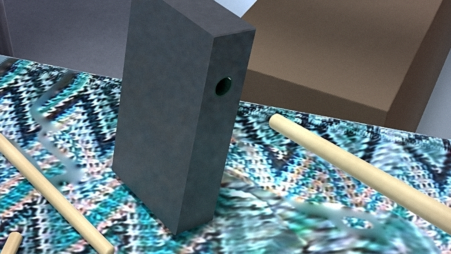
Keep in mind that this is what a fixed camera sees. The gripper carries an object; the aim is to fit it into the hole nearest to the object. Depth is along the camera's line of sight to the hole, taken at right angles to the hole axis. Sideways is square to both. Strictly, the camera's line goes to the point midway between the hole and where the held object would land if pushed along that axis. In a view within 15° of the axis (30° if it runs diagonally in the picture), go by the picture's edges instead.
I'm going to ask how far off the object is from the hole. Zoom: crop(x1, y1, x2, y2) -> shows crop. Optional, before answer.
crop(160, 50, 350, 240)
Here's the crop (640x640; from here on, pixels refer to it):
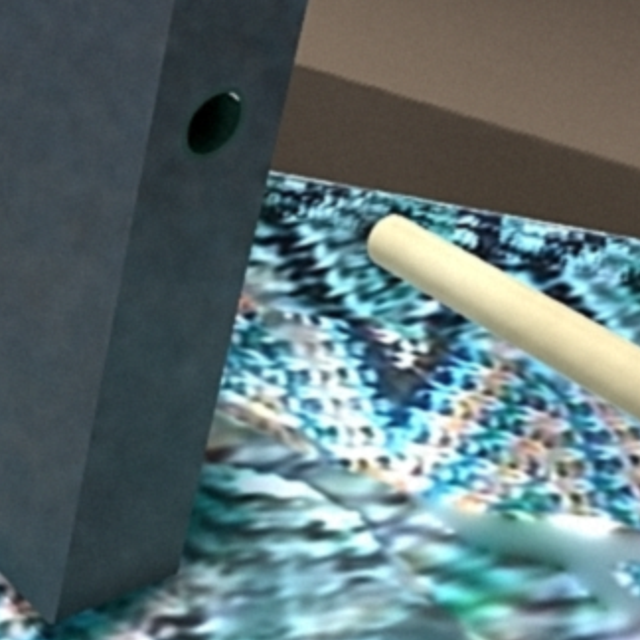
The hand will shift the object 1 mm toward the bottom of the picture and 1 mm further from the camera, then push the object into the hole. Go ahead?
Not yet. Swing the object's rear end 5 degrees toward the bottom of the picture and 11 degrees further from the camera, pivoting on its leading end. Then make that move, and guide it straight in.
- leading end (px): [382, 236]
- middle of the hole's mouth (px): [214, 123]
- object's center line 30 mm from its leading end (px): [569, 343]
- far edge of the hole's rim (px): [231, 136]
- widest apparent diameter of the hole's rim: 70 px
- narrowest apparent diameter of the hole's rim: 43 px
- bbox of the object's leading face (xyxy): [361, 211, 403, 260]
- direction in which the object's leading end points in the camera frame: [-0.58, -0.37, 0.72]
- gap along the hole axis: 30 mm
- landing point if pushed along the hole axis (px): [215, 109]
